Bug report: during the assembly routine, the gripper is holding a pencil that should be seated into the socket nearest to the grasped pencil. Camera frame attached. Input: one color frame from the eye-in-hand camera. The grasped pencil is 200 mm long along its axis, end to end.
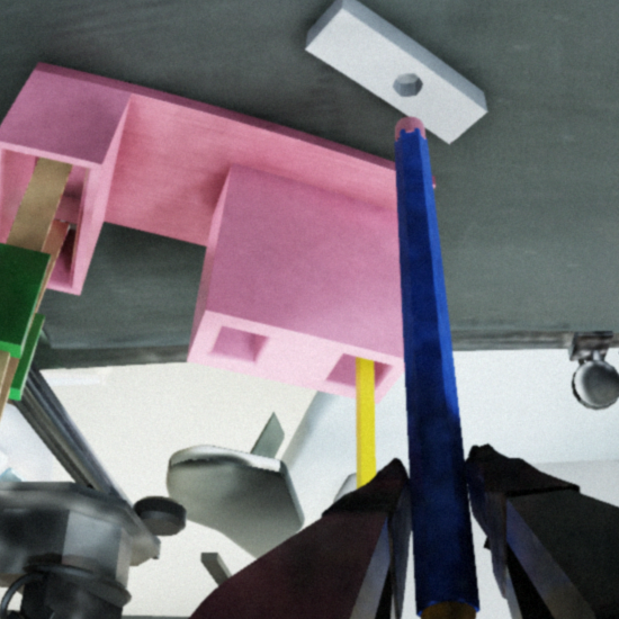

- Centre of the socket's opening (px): (407, 85)
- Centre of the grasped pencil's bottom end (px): (409, 128)
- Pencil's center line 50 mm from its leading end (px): (415, 200)
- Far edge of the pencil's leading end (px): (410, 141)
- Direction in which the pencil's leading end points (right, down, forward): [-0.04, -0.76, 0.65]
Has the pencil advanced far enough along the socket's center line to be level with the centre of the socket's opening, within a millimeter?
No
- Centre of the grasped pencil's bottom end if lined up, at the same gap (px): (411, 134)
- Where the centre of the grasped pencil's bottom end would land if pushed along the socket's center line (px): (406, 79)
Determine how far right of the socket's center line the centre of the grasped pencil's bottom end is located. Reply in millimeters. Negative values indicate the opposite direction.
-0.5
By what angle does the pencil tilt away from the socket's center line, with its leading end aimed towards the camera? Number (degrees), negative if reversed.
-10
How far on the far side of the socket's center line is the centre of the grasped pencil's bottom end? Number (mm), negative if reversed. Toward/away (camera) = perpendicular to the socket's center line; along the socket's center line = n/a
-2.6
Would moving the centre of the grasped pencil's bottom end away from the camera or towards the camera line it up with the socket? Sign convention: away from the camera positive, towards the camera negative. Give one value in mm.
2.6
